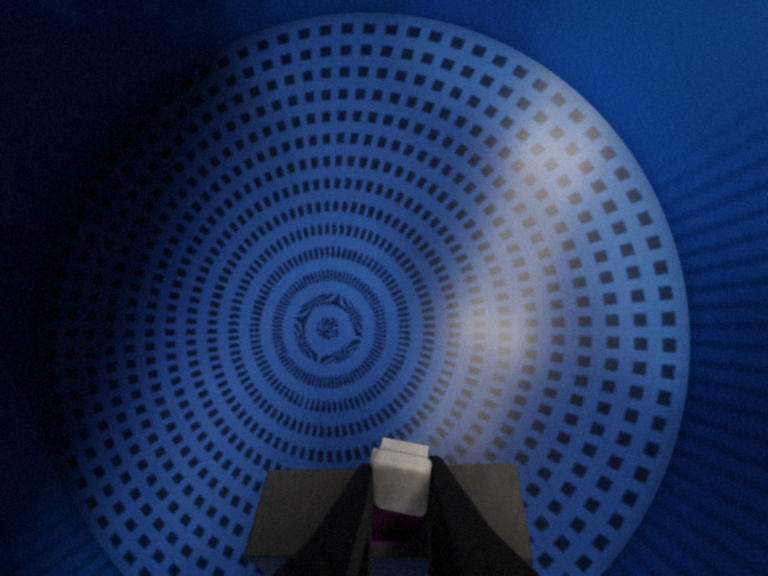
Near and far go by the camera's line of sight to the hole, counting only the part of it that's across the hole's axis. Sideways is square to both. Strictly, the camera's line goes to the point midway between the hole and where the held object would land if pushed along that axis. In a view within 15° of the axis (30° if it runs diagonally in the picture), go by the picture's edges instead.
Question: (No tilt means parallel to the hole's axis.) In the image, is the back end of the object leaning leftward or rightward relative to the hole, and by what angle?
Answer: Rightward, 11°
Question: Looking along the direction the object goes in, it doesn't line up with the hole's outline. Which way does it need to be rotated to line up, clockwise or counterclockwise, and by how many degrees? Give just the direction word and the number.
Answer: counterclockwise 8
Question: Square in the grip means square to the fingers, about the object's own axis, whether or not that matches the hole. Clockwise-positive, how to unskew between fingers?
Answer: -10°
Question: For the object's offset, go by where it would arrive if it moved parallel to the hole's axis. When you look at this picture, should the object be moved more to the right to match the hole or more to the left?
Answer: left
